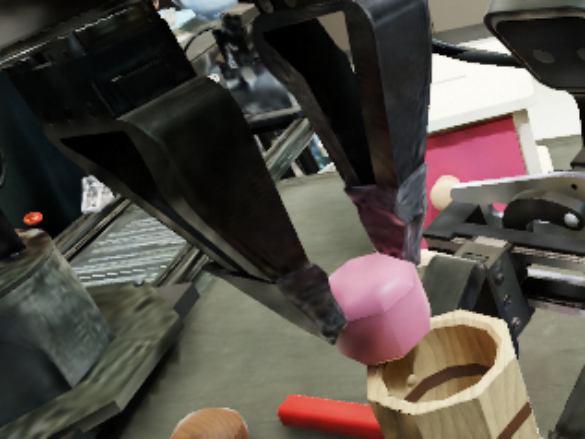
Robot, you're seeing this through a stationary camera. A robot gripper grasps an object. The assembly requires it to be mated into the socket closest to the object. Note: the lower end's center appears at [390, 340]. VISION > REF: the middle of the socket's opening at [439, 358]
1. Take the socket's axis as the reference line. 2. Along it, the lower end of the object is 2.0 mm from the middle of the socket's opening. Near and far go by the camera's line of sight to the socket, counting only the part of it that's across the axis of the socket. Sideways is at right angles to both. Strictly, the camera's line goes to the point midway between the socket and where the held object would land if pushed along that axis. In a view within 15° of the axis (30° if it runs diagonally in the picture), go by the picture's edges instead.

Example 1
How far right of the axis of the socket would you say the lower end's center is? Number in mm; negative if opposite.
-11.0
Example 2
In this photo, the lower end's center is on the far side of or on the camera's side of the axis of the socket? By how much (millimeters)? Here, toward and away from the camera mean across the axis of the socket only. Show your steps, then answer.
Lower end at [390, 340], socket at [439, 358]
Gap along the axis ≈ 2.0 mm
Pushed straight in, it lands at [392, 345]
Its miss has a component of 29.1 px away from the camera
Scale that way ≈ 1.97 px/mm
Offset = 29.1 / 1.97 = 14.8 mm
=> 14.8 mm to the far side
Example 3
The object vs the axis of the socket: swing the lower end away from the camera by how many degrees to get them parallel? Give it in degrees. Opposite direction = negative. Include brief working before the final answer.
Lower end at [390, 340]
20 mm back along its center line: [367, 288]
If it were straight, that would be at [368, 285]
The difference has a component of 2.5 px towards the camera
At about 1.74 px/mm, that's 2.5 / 1.74 = 1.4 mm
Its top leans asin(1.4 / 20) = 4° that way, so its lower end points away from the camera
=> -4
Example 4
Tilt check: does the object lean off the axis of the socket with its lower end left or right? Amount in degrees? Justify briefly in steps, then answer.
Lower end at [390, 340]
20 mm back along its center line: [367, 288]
If it were straight, that would be at [368, 285]
The difference has a component of 1.6 px left
At about 3.65 px/mm, that's 1.6 / 3.65 = 0.4 mm
Its top leans asin(0.4 / 20) = 1° that way, so its lower end points right
=> 1 degree right
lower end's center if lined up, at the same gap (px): [437, 353]
